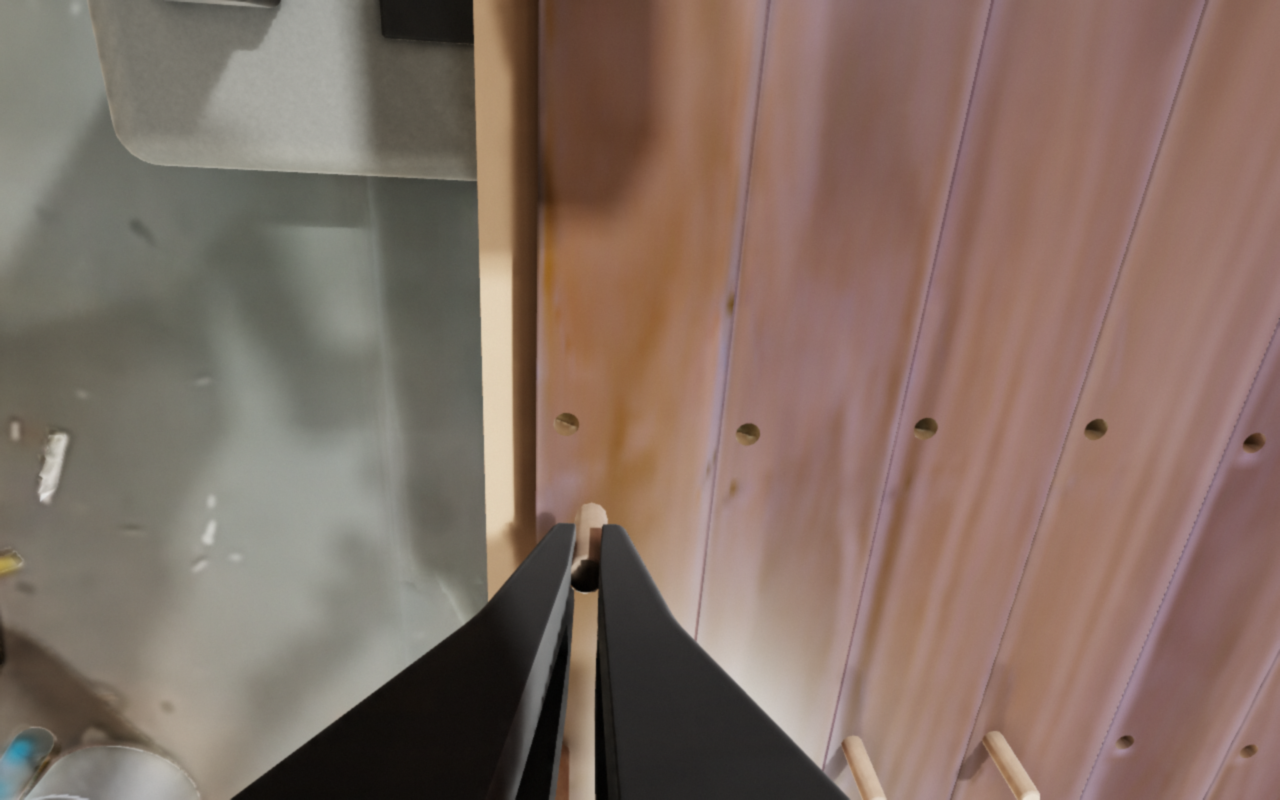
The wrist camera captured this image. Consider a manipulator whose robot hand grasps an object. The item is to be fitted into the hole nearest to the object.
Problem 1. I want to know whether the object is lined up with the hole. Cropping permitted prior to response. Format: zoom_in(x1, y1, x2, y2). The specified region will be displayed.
zoom_in(370, 310, 750, 690)
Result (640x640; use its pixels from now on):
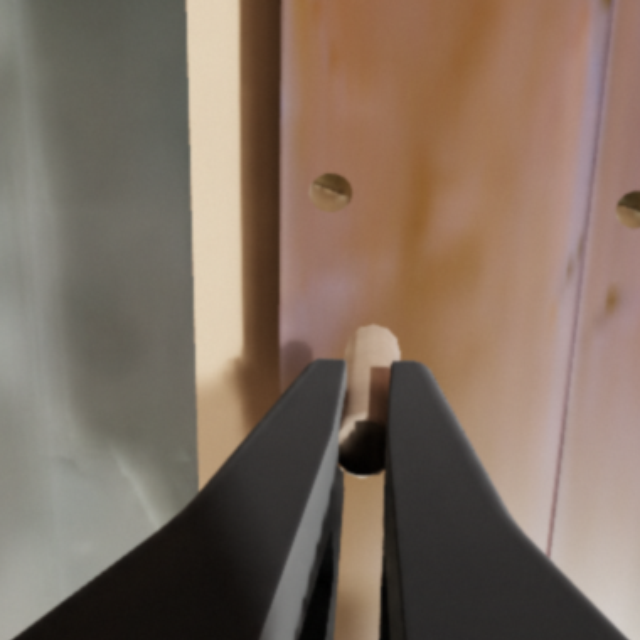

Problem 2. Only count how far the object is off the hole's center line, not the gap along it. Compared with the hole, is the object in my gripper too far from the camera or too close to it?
It's too far from the camera.

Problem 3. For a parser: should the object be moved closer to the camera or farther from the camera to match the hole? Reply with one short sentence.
It should be moved closer to the camera.

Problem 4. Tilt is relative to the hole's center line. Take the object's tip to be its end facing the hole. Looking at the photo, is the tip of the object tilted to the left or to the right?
To the right.

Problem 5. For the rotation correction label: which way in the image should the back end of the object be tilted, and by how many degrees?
Right, 3°

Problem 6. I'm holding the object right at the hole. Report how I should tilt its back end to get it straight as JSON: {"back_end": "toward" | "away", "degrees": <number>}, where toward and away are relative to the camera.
{"back_end": "away", "degrees": 17}

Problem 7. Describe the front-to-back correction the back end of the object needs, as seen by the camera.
Leaning away from the camera
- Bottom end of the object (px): [372, 349]
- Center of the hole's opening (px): [330, 192]
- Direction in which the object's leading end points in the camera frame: [-0.04, -0.11, 0.99]
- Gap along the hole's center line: 30.9 mm
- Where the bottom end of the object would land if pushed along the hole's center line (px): [368, 216]
